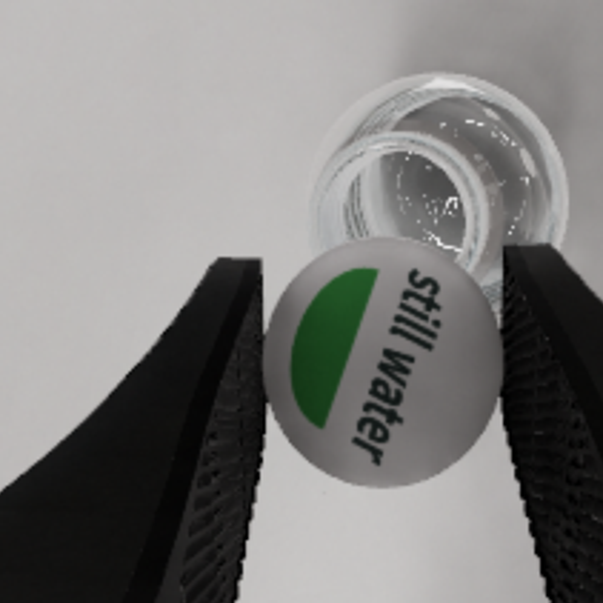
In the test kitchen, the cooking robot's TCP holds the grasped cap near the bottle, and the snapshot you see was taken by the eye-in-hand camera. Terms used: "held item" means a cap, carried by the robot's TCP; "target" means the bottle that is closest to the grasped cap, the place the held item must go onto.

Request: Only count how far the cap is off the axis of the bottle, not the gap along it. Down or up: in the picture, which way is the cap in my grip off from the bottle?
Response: down
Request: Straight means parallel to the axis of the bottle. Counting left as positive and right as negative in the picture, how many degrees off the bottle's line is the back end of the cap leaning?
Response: -8°
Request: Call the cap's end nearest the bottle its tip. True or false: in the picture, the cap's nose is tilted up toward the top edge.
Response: False
